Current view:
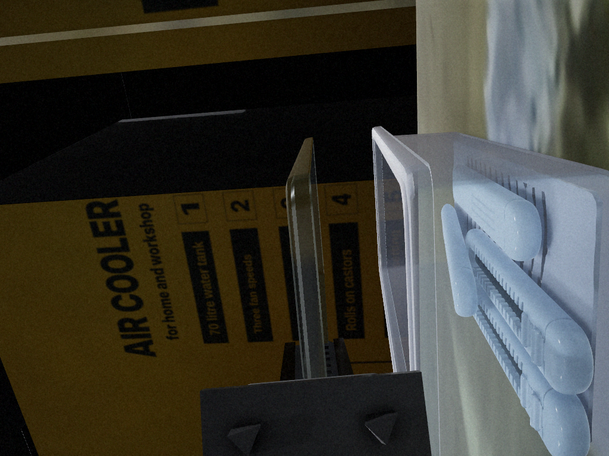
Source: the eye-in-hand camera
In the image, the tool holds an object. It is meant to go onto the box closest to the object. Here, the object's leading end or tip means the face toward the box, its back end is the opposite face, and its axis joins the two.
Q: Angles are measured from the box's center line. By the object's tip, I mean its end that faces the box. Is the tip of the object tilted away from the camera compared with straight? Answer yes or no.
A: yes

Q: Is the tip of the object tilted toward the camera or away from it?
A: away

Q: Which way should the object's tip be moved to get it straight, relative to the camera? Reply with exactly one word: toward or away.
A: toward

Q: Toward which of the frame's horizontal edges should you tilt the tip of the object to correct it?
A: Toward the bottom edge
